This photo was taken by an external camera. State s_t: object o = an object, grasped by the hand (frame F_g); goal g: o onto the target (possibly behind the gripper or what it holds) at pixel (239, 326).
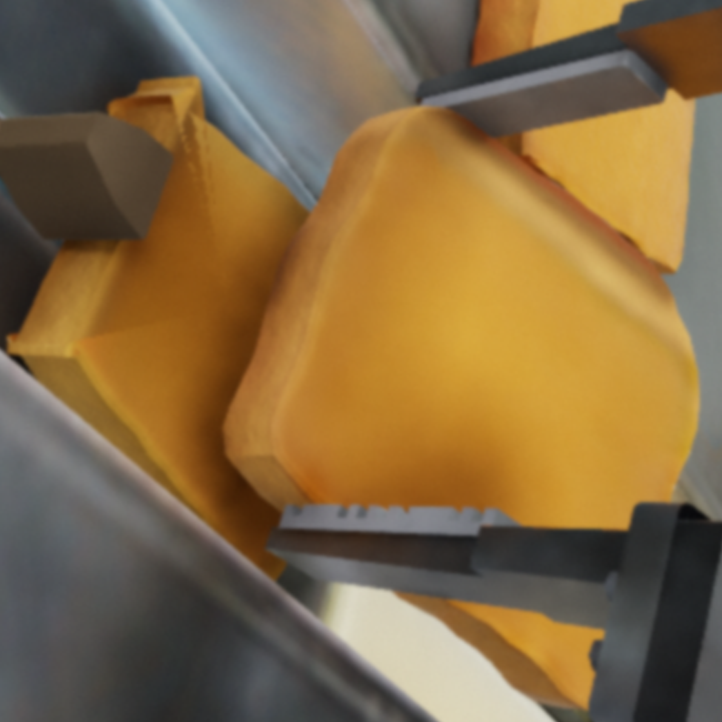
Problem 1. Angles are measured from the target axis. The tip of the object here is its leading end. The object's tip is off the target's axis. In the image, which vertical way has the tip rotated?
Down
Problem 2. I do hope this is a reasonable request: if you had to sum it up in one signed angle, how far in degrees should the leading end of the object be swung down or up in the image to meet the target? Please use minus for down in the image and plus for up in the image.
+5°
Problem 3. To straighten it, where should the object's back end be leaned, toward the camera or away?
It should be leaned away from the camera.
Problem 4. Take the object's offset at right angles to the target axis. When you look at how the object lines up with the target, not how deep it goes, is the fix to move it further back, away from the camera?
No
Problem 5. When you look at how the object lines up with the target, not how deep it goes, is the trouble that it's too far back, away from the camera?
Yes
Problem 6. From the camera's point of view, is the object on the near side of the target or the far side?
The far side.
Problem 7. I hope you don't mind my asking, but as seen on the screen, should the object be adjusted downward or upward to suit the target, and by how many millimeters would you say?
Upward, 10 mm
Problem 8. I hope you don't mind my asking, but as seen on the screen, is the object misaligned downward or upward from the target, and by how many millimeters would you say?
Downward, 10 mm
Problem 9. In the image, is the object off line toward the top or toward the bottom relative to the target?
Toward the bottom
